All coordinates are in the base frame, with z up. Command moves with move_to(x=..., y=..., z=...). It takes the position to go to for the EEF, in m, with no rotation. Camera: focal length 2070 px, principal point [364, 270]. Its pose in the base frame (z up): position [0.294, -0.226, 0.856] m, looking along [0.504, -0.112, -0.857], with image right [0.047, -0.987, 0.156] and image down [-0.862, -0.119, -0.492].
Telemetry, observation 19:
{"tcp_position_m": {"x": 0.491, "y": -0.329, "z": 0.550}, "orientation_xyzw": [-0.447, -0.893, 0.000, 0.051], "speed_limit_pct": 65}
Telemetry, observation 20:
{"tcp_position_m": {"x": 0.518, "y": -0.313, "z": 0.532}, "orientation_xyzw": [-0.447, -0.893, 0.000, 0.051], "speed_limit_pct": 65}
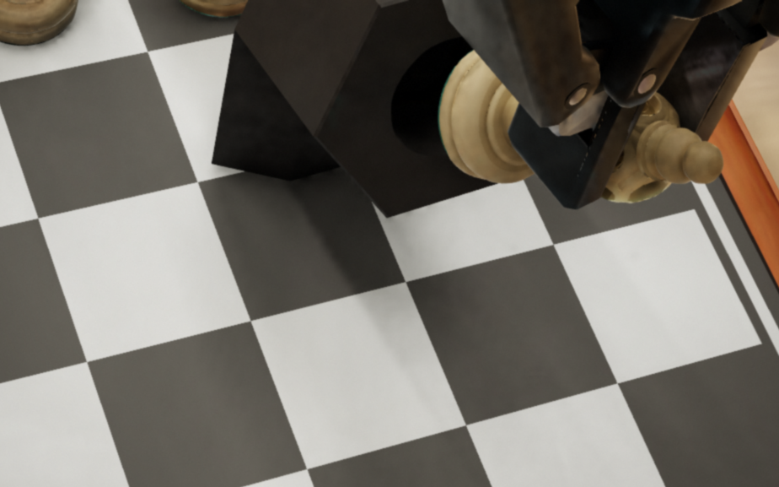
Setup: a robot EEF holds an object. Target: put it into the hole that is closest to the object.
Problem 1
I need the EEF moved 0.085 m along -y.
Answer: move_to(x=0.518, y=-0.398, z=0.532)
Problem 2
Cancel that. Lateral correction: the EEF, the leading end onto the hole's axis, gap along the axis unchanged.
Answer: move_to(x=0.516, y=-0.310, z=0.531)
